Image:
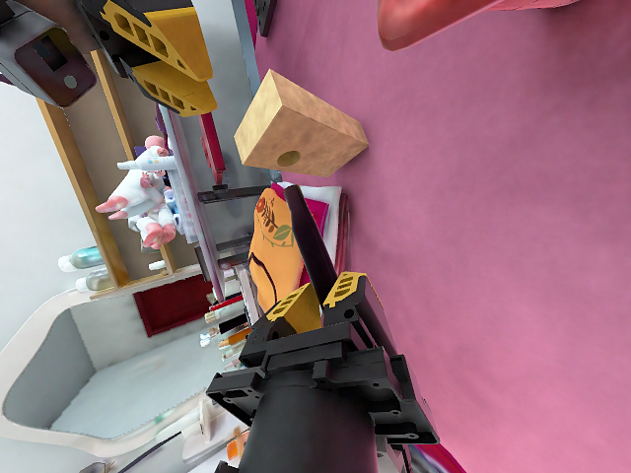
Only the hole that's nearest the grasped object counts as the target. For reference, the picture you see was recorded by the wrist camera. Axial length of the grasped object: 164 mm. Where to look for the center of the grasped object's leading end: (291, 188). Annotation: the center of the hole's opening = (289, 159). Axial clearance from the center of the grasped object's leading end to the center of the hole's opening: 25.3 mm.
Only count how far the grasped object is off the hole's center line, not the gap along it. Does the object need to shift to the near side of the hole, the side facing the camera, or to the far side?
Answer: near
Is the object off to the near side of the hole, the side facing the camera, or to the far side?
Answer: far
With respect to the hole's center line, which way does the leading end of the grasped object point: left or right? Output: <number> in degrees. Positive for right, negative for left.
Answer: -1
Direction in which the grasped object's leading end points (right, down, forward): [-0.34, -0.93, 0.13]
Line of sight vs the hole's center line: 59°
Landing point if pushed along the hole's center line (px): (283, 165)
